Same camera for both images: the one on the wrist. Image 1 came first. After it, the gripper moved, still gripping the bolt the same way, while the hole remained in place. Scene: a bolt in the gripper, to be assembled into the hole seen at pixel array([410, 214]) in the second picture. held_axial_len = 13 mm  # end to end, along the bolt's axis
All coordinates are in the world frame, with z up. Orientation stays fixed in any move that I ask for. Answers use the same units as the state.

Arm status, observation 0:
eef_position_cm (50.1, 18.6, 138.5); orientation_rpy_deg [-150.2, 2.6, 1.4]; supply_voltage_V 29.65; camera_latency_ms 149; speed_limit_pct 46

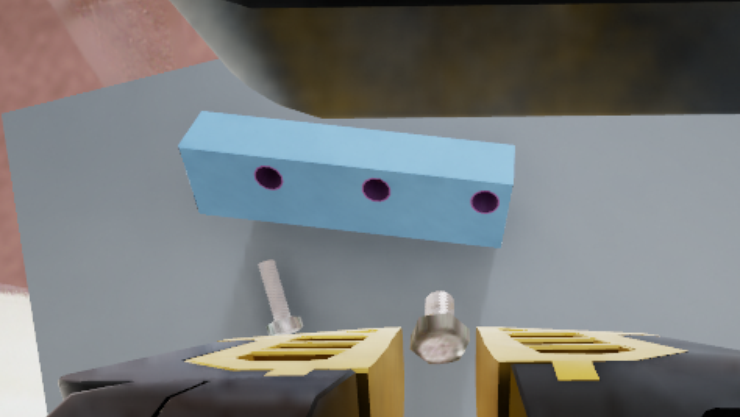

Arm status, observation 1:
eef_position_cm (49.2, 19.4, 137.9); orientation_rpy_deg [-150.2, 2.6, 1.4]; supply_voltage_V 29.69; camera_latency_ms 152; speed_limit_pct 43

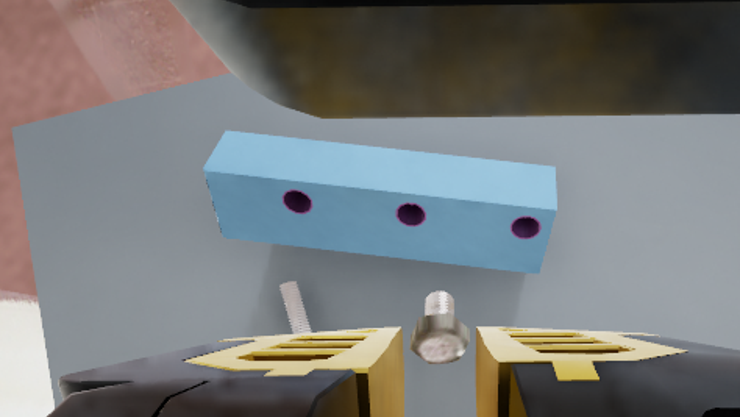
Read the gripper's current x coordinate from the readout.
49.2 cm
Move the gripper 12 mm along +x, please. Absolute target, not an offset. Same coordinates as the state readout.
(50.4, 19.4, 137.9)
